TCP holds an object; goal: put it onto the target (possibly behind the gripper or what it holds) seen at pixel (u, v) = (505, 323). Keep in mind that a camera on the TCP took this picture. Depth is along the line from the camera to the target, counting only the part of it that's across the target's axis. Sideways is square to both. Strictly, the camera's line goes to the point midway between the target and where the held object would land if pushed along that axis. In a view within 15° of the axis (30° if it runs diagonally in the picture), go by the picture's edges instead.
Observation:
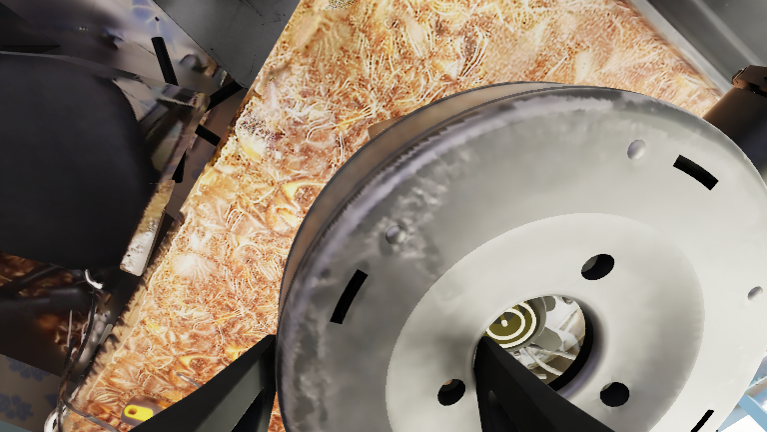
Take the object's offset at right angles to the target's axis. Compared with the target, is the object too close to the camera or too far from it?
Too close
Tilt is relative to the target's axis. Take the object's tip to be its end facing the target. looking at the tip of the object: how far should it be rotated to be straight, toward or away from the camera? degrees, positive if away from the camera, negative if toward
-2°
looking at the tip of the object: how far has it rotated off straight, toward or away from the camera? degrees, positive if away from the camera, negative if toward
+2°
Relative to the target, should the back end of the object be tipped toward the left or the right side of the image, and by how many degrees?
Toward the left side, 11 degrees
